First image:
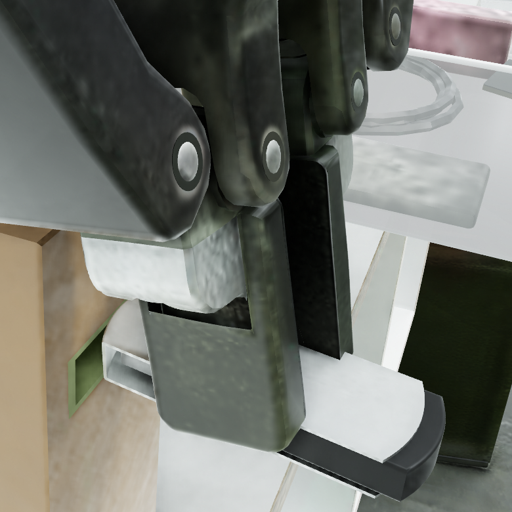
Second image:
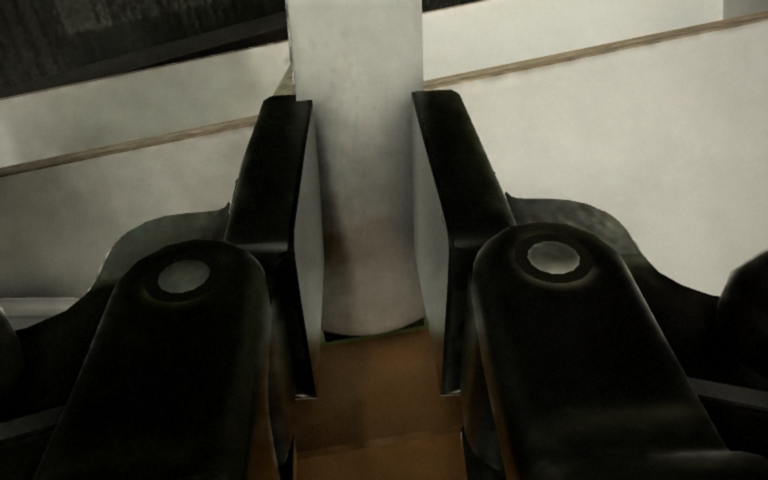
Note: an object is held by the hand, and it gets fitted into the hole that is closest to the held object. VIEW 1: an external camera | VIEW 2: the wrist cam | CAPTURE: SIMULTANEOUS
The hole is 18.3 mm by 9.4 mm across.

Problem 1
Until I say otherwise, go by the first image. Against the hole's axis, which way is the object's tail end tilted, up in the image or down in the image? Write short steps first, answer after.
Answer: Leading end at (113, 321)
50 mm back along its center line: (397, 438)
If it were straight, that would be at (408, 409)
The difference has a component of 31.3 px down in the image
At about 6.79 px/mm, that's 31.3 / 6.79 = 4.6 mm
Its tail end leans asin(4.6 / 50) = 5° that way, so its leading end points up in the image
Final answer: Down

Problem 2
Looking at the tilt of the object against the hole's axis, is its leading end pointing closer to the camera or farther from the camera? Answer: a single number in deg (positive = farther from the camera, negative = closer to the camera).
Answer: 4

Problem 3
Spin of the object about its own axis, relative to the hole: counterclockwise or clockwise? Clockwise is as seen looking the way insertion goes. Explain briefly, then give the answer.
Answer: Across its leading end, its midline runs from (101, 334) to (125, 309)
Matched to the hole, that would run from (101, 332) to (125, 311)
So it's rolled about 7° counterclockwise
Final answer: Counterclockwise

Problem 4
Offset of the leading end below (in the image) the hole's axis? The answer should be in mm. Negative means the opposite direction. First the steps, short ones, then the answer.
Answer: Leading end at (113, 321), hole at (101, 352)
Gap along the axis ≈ 2.1 mm
Pushed straight in, it lands at (102, 318)
Its miss has a component of 32.8 px up in the image
Scale that way ≈ 5.96 px/mm
Offset = 32.8 / 5.96 = 5.5 mm
Final answer: -5.5

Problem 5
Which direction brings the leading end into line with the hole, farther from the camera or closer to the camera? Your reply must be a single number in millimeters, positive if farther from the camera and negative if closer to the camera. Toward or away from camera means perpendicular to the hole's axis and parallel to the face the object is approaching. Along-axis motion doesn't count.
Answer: 4.6

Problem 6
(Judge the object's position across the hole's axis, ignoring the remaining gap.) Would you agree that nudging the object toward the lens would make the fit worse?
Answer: Yes

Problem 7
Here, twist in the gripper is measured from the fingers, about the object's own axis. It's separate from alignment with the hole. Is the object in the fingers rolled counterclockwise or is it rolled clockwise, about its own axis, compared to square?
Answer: Counterclockwise

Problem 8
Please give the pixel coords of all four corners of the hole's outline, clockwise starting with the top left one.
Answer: (126, 303), (125, 345), (75, 405), (75, 360)

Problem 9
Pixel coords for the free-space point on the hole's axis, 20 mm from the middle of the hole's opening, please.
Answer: (209, 385)

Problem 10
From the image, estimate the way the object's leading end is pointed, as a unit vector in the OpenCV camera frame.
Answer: [-0.88, -0.30, 0.37]

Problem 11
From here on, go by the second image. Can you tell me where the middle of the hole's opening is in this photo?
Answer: (371, 320)

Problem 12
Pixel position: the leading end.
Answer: (371, 330)

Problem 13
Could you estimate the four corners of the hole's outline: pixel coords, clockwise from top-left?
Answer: (319, 316), (420, 298), (427, 325), (318, 343)

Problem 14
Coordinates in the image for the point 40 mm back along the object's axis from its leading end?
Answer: (357, 75)

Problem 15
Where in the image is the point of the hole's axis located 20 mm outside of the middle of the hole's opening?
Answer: (350, 212)

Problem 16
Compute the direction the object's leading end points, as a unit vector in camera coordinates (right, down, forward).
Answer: [0.04, 0.93, 0.35]

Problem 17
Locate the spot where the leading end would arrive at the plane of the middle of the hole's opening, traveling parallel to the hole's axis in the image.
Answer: (373, 342)

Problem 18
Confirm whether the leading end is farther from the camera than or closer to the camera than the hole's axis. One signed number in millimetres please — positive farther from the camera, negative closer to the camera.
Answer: -7.2

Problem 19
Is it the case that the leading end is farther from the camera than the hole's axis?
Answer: No
